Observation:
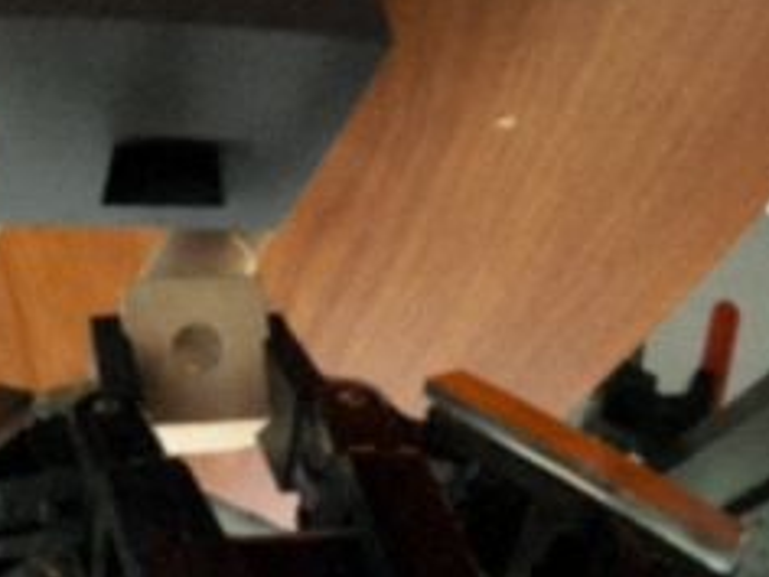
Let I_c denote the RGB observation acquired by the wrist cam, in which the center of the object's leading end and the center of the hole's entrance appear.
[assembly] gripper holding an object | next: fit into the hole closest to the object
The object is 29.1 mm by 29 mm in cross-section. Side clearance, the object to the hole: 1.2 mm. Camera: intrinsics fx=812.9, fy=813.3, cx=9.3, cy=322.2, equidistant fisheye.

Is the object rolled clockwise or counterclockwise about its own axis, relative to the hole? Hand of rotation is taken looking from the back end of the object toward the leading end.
counterclockwise
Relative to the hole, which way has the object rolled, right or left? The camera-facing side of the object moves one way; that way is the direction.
left
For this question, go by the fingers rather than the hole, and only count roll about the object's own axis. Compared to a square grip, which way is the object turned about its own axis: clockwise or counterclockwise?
counterclockwise
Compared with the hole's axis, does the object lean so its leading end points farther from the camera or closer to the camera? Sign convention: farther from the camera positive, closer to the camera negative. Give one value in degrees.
0
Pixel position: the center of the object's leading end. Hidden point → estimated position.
(186, 301)
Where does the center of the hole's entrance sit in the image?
(174, 175)
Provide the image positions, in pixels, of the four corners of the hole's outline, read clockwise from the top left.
(115, 135), (256, 141), (223, 209), (100, 205)
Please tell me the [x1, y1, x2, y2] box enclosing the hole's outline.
[100, 135, 256, 209]
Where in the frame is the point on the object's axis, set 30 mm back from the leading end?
(196, 438)
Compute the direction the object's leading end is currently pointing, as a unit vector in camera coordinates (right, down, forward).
[0.00, -0.94, 0.35]
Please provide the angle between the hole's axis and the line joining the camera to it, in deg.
60°
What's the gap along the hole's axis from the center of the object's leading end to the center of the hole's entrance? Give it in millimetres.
31 mm
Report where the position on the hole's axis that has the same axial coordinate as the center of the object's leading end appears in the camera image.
(185, 301)
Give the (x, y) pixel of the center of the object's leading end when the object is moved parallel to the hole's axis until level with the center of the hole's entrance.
(175, 176)
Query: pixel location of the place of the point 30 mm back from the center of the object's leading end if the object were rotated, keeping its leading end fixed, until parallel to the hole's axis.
(195, 438)
